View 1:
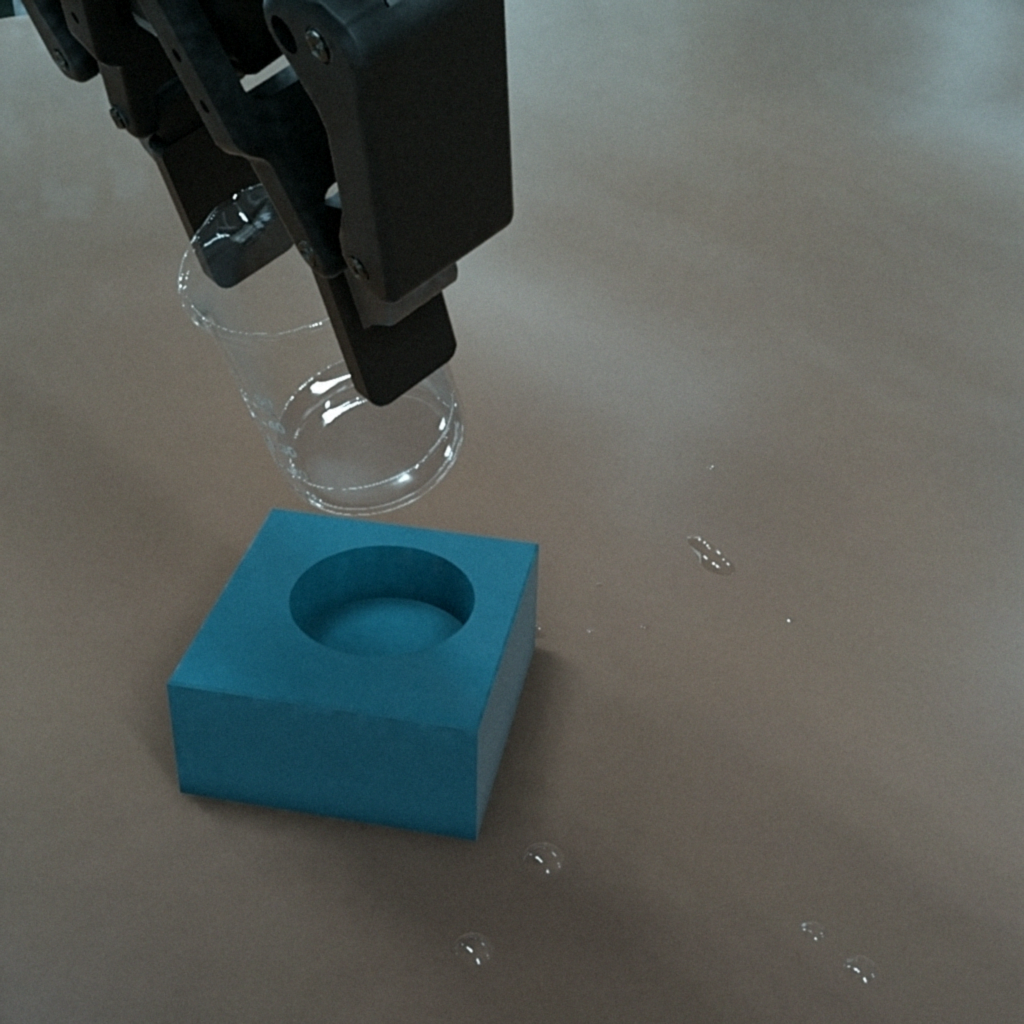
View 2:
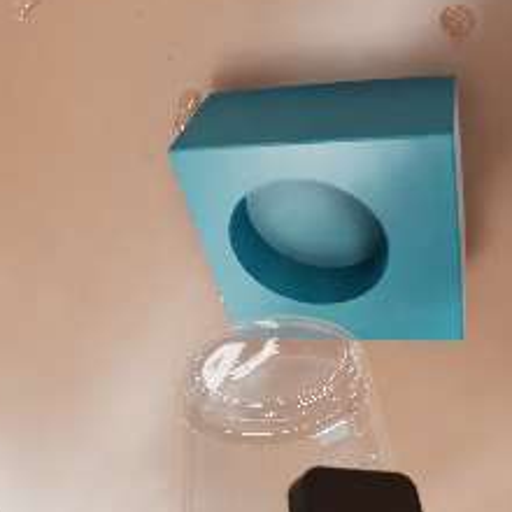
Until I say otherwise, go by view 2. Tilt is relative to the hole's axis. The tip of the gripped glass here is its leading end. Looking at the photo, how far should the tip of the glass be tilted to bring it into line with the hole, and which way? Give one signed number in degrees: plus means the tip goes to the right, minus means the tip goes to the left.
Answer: 22°
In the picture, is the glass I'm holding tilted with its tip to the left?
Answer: Yes
